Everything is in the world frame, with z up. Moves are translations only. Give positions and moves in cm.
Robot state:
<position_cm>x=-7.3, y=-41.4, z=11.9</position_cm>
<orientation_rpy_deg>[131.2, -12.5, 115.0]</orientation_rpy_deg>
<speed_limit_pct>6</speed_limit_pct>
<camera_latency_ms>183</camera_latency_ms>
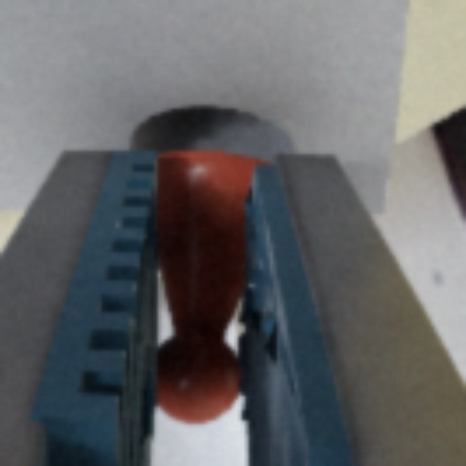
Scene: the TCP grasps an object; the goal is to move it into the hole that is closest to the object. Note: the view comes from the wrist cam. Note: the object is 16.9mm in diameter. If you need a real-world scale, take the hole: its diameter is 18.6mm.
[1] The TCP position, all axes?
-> x=-7.3, y=-41.4, z=11.9

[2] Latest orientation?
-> [131.2, -12.5, 115.0]
